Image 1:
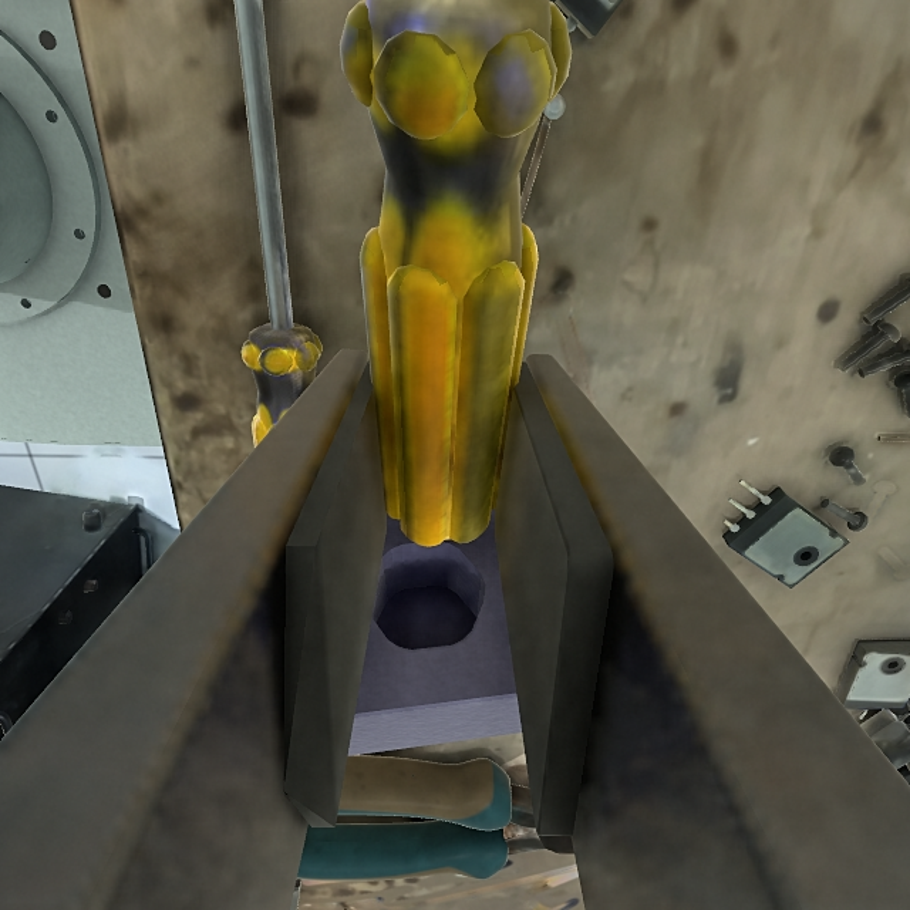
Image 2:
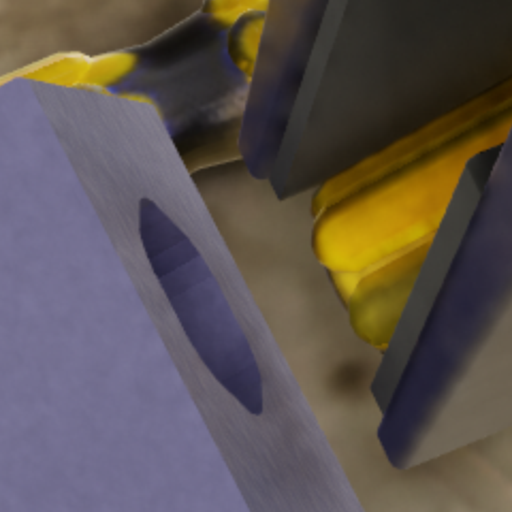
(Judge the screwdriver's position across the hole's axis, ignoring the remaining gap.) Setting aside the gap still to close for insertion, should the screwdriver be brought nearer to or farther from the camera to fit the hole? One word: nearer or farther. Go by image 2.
nearer
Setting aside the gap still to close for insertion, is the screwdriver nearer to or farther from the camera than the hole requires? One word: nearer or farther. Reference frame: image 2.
farther
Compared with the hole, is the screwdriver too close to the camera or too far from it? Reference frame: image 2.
Too far
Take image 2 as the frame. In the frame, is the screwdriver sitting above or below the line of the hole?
Below
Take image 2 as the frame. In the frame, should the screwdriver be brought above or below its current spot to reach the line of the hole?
Above
